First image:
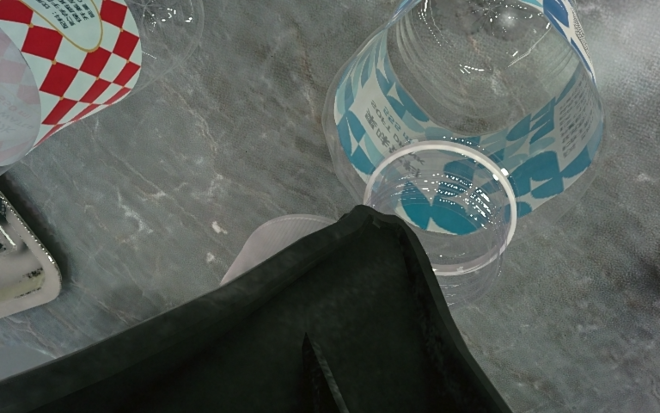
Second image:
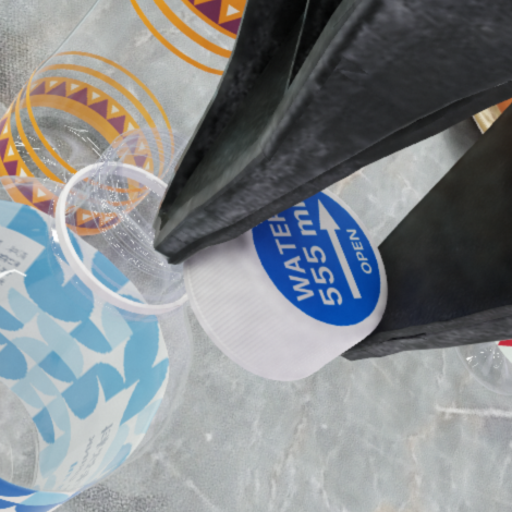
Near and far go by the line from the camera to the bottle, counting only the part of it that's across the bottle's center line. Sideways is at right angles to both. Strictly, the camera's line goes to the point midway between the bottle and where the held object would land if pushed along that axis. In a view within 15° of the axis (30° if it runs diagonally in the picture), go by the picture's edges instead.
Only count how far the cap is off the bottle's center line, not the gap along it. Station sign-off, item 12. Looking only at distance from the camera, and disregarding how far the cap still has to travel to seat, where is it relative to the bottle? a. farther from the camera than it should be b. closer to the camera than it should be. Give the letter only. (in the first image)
a

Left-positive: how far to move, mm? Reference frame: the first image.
-16.6 mm

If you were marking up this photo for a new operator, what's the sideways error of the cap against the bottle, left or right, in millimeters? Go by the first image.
Left, 16.6 mm

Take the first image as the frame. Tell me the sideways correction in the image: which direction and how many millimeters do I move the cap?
Right, 16.6 mm
